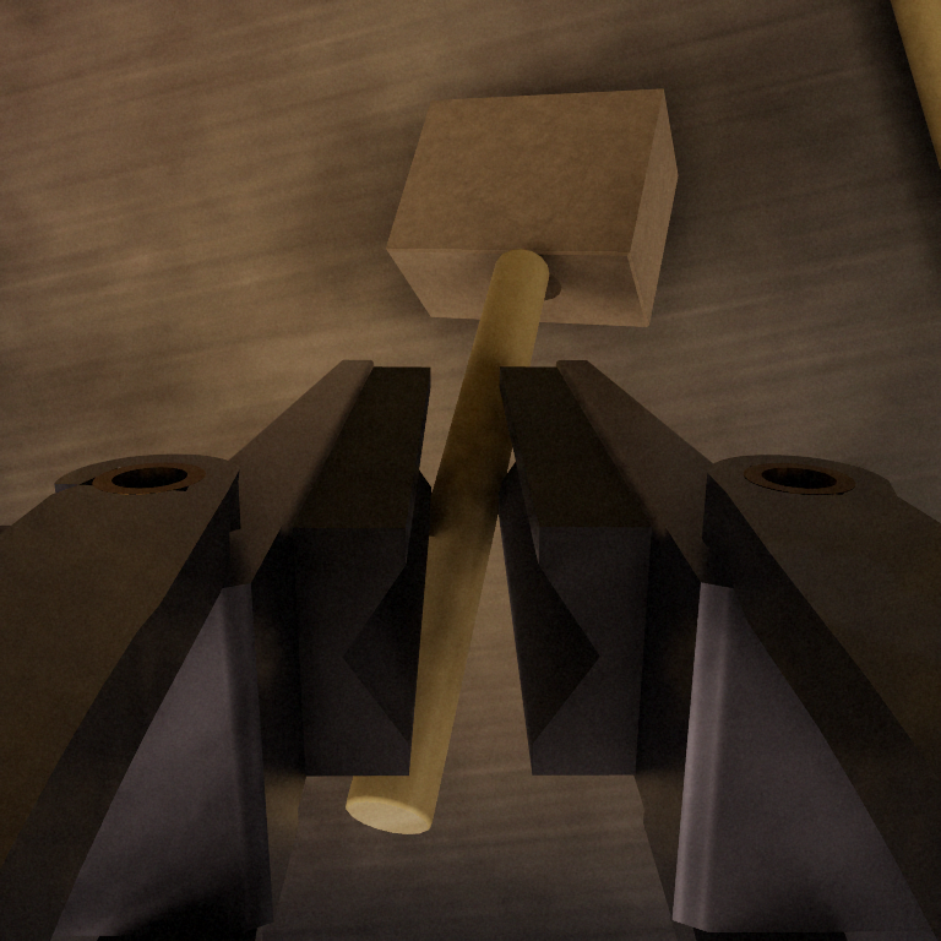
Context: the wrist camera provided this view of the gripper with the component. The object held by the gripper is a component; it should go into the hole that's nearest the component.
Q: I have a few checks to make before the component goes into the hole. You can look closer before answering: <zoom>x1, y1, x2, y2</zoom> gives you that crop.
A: <zoom>360, 120, 730, 490</zoom>
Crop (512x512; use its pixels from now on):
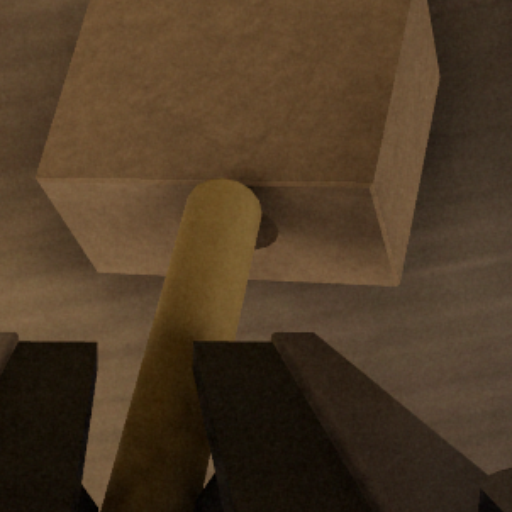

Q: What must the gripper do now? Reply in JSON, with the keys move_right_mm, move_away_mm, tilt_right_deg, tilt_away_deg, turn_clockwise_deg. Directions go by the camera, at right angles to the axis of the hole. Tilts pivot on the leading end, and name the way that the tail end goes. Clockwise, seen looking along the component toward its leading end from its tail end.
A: {"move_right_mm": 1.9, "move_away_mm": 7.9, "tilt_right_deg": 0, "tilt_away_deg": 21, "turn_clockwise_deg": 0}
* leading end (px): (224, 208)
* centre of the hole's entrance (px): (235, 226)
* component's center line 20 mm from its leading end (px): (197, 318)
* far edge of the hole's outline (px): (229, 247)
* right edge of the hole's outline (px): (278, 236)
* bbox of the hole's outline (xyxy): [193, 201, 277, 250]
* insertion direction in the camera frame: [0.23, -0.92, 0.31]
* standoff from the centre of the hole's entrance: 3 mm
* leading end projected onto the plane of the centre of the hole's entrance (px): (228, 190)
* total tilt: 21°
